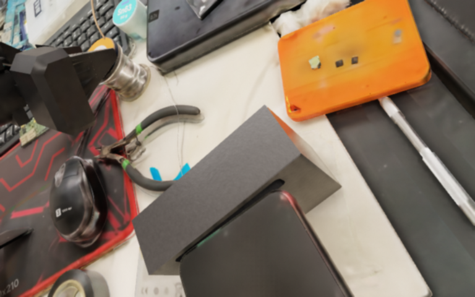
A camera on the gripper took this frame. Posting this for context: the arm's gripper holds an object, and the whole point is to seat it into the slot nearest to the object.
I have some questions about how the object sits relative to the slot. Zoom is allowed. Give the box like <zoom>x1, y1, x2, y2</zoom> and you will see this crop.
<zoom>120, 87, 330, 297</zoom>
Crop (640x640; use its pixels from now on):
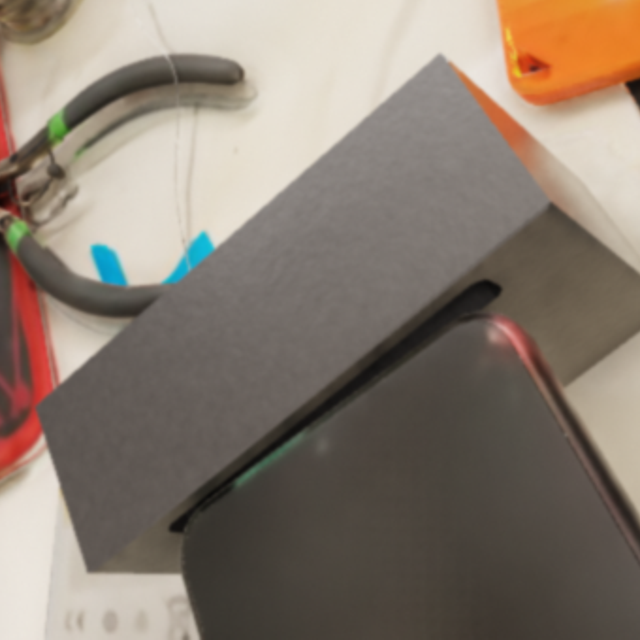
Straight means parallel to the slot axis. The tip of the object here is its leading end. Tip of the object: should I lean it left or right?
Left.
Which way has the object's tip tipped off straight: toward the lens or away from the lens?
Away from the lens, by 4.7°.
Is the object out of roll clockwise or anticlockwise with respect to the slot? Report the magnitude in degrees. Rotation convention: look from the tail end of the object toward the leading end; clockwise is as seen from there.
clockwise, 2.2 degrees
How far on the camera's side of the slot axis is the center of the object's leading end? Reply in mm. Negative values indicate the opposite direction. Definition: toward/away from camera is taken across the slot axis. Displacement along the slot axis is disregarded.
3.4
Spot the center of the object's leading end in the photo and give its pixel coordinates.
(333, 416)
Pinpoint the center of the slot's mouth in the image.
(329, 413)
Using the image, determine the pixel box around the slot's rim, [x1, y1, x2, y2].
[168, 280, 500, 533]
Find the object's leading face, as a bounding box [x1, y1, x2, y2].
[181, 301, 491, 520]
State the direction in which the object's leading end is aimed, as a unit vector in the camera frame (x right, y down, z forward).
[-0.37, -0.69, 0.62]
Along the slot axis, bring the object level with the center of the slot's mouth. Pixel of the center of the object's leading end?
(327, 406)
